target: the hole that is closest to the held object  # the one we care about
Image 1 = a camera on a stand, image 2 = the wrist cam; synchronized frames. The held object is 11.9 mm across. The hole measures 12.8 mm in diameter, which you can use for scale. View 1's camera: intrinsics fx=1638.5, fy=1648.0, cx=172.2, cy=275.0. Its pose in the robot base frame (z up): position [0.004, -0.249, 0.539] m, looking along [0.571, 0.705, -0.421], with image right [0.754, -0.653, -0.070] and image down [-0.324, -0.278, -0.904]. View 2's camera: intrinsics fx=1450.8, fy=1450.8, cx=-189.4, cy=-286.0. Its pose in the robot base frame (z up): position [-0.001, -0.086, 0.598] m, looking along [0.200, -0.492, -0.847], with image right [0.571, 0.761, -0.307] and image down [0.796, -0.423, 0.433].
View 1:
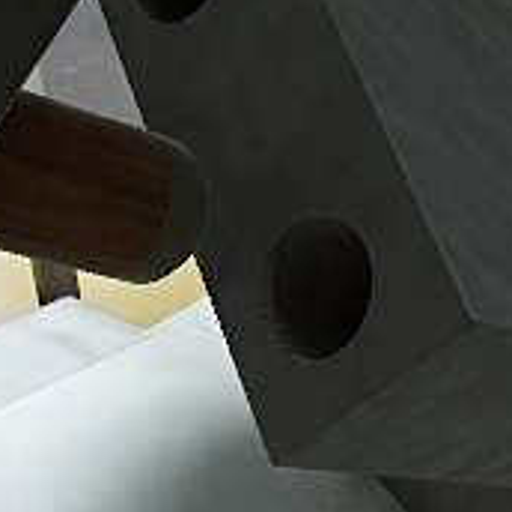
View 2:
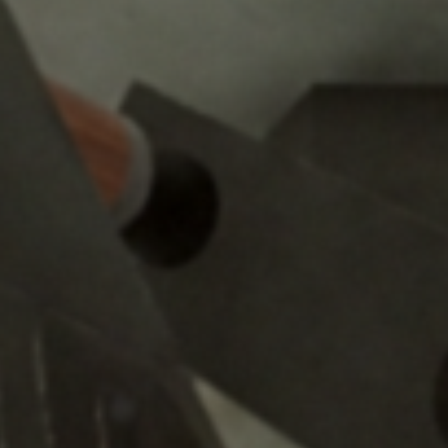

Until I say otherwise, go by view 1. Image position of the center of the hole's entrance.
[313, 287]
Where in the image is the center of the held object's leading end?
[166, 215]
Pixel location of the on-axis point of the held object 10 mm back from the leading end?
[78, 189]
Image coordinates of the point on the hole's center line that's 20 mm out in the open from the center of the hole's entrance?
[151, 253]
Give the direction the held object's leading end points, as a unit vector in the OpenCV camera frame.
[0.67, 0.17, 0.72]
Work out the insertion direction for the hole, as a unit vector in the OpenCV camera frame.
[0.70, 0.14, 0.70]
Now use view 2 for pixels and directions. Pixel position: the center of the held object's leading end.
[109, 178]
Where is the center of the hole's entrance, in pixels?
[164, 208]
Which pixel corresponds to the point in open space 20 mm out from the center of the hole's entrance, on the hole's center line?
[62, 147]
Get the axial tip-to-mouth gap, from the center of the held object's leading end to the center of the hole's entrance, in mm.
17 mm
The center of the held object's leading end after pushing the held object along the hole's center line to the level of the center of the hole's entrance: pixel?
[194, 228]
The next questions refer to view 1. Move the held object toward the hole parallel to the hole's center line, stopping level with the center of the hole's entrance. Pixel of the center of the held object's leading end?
[299, 246]
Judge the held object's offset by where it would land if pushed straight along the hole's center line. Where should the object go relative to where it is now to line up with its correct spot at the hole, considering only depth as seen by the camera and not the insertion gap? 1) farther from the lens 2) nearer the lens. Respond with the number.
2
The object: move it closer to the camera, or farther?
Closer
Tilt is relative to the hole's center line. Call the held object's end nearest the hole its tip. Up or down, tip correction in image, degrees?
Up 2°
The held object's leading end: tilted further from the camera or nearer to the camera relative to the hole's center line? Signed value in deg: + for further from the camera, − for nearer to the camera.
+2
